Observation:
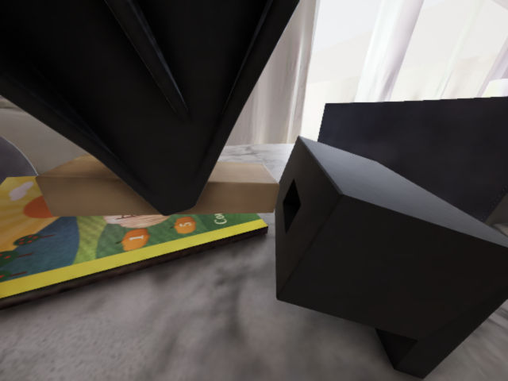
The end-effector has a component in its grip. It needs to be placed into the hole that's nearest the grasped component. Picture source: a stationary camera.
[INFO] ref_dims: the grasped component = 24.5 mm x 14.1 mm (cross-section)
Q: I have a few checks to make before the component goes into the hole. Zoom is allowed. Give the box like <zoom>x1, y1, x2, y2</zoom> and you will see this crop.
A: <zoom>0, 10, 310, 320</zoom>
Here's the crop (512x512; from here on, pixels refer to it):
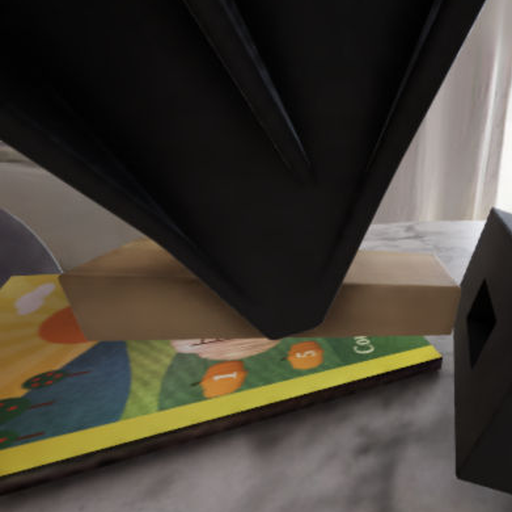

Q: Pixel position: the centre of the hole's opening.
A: (478, 319)

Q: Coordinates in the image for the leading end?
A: (443, 291)

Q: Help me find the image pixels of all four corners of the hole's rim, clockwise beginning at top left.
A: (484, 277), (496, 321), (471, 371), (466, 318)

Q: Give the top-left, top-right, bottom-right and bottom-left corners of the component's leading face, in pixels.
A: (435, 253), (463, 287), (452, 336), (428, 293)

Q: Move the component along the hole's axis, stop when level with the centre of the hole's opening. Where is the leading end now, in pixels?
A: (479, 303)

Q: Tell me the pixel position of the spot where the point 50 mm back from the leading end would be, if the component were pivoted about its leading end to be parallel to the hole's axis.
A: (272, 236)

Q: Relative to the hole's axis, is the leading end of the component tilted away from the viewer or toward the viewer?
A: Away

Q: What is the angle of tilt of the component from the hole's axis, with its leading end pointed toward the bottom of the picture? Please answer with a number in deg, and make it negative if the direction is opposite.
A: -15.6

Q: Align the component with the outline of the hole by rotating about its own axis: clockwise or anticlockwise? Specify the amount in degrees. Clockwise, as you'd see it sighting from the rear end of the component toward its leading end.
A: Clockwise, 2.4 degrees

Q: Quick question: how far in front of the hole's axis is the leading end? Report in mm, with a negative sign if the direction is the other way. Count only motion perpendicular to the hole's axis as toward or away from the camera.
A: -4.1

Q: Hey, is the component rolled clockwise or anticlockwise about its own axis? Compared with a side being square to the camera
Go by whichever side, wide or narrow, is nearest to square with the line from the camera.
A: Clockwise

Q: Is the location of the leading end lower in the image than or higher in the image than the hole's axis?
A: Higher

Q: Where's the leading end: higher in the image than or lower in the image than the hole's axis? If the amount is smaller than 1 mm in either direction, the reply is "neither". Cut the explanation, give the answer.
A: Higher
